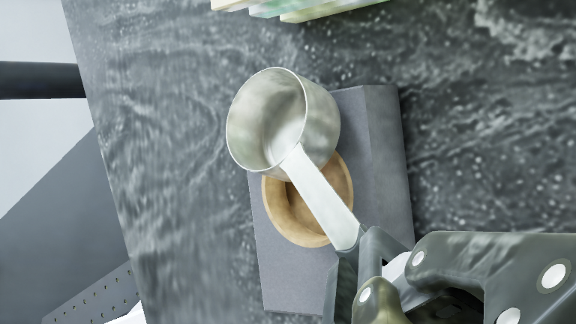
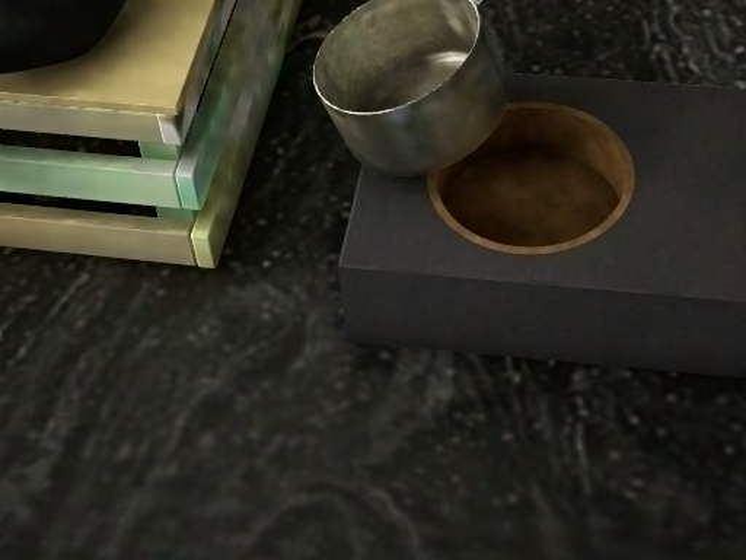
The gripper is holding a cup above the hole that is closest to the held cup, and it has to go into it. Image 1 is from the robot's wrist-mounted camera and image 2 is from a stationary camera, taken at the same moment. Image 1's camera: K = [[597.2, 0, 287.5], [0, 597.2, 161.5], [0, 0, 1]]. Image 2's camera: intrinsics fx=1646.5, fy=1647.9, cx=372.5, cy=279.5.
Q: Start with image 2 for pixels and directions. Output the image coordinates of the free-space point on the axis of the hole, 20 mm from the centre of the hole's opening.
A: (530, 116)
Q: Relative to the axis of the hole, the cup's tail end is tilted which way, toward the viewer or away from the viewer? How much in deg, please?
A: 2° away
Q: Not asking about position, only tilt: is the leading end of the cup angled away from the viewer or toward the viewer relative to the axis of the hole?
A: Toward
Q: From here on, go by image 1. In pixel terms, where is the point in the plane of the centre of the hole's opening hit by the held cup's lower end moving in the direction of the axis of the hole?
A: (314, 132)
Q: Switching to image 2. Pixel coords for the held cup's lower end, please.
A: (431, 116)
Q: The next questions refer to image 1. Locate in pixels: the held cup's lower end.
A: (302, 133)
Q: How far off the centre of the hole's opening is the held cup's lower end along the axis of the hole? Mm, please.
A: 9 mm
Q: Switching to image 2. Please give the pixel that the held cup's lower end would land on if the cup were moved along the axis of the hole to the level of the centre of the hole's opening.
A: (432, 141)
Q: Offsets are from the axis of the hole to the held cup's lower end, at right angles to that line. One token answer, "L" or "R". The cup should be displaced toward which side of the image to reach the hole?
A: R
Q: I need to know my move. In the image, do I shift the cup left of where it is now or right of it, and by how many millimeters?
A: Right of it, 24 mm
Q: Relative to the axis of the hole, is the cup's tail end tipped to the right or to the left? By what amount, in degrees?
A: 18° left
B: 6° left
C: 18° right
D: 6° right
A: A
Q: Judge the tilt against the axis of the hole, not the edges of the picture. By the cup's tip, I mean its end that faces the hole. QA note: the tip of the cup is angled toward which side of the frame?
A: Right
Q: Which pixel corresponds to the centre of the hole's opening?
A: (530, 174)
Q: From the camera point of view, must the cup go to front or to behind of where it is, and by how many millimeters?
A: To front, 12 mm
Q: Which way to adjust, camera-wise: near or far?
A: Near.
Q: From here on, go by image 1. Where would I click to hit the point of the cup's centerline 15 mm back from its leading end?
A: (279, 124)
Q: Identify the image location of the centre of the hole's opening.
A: (304, 191)
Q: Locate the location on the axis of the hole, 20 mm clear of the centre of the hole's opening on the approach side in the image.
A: (276, 198)
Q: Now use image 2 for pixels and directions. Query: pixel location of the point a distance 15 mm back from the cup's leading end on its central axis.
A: (408, 74)
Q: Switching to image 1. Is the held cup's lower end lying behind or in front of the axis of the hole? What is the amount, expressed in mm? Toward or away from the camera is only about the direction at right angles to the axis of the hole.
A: 10 mm in front
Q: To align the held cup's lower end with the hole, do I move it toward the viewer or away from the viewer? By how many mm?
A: 10 mm away
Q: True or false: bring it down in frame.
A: True
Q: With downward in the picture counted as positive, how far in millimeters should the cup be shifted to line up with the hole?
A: +25 mm
